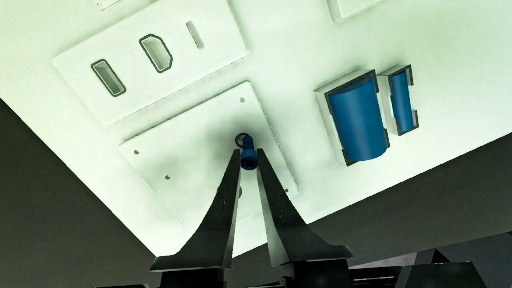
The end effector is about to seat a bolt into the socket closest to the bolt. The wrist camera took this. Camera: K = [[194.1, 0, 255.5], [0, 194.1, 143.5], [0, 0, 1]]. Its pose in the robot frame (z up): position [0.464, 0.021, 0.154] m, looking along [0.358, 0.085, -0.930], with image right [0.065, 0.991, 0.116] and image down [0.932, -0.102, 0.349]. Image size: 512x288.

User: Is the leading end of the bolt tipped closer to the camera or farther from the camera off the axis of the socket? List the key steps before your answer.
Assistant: If it were straight, the bolt would be seen about 20° from end-on
It's seen about 33° from end-on
Its rear end leans 33 - 20 = 13° farther from the camera, so its leading end points closer to the camera
So: closer
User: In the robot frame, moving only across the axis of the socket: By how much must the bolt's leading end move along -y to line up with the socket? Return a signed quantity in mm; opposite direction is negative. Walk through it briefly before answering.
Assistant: Move right ≈ -3.6 mm, along [-0.10, 1.00, 0.00]
Move farther from the camera ≈ 0.7 mm, along [1.00, 0.10, 0.00]
y: -3.6 × 1.0 + 0.7 × 0.1 = -3.5 mm
So: 3.5
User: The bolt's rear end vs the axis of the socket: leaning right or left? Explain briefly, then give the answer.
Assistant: Leading end at [247, 139]
20 mm back along its center line: [248, 155]
If it were straight, that would be at [249, 149]
The difference has a component of 2.3 px left
At about 1.43 px/mm, that's 2.3 / 1.43 = 1.6 mm
Its rear end leans asin(1.6 / 20) = 5° that way, so its leading end points right
So: left
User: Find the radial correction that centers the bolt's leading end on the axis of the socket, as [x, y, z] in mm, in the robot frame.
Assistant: [1.0, -3.5, 0.0]
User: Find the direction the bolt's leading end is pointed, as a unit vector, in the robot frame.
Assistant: [-0.24, 0.06, -0.97]
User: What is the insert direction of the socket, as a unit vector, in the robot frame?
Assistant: [0.00, 0.00, -1.00]
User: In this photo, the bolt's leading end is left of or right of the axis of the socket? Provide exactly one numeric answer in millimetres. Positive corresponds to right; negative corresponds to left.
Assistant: 3.6
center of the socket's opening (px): [243, 140]
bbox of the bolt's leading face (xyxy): [242, 135, 252, 144]
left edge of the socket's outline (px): [237, 141]
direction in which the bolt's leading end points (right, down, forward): [-0.07, -0.56, 0.82]
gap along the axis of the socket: 2.0 mm
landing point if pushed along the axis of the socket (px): [247, 138]
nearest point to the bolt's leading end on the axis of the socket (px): [243, 141]
